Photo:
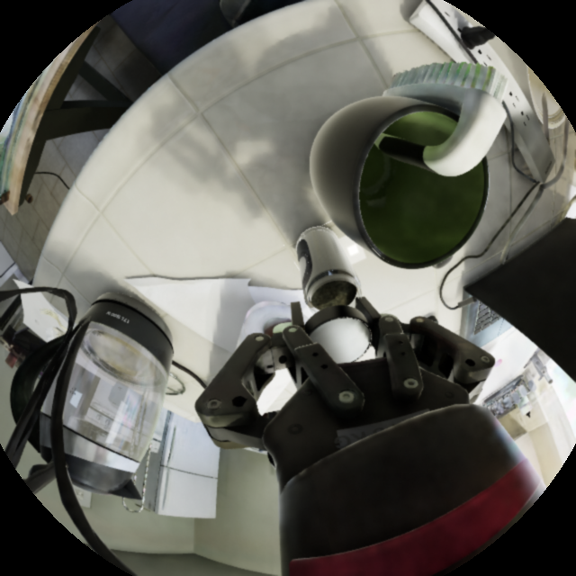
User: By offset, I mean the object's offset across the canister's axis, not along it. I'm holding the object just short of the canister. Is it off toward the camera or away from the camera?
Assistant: It's off away from the camera.
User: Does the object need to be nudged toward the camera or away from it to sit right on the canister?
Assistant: Toward it
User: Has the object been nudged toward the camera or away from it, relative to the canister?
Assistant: Away from it
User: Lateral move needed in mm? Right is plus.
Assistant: 6.3 mm
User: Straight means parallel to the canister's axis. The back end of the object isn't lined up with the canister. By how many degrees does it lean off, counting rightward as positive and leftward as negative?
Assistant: +3°
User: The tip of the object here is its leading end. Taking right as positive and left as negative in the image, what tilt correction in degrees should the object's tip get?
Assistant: 3°
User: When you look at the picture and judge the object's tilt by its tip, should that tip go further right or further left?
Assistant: The tip should go further right.
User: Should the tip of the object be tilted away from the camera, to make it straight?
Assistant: No
